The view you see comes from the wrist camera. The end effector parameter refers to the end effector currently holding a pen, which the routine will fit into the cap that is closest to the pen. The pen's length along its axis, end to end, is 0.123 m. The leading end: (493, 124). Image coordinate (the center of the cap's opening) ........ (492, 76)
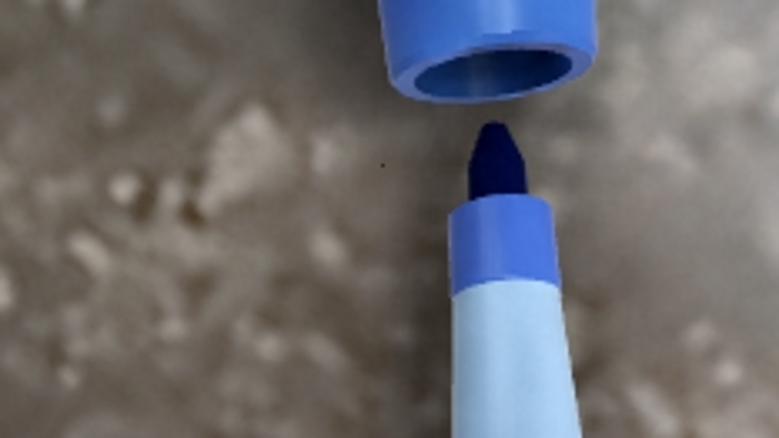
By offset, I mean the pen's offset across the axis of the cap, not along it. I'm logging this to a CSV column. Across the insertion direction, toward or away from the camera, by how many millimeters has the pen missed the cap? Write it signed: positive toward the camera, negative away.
-2
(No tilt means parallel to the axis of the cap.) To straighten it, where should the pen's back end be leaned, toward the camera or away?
It should be leaned away from the camera.
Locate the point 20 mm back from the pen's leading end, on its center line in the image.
(512, 389)
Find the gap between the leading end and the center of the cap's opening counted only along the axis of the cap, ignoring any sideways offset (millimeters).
3 mm
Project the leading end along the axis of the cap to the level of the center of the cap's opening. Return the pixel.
(489, 83)
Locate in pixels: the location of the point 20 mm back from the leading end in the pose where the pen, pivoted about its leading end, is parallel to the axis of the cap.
(516, 392)
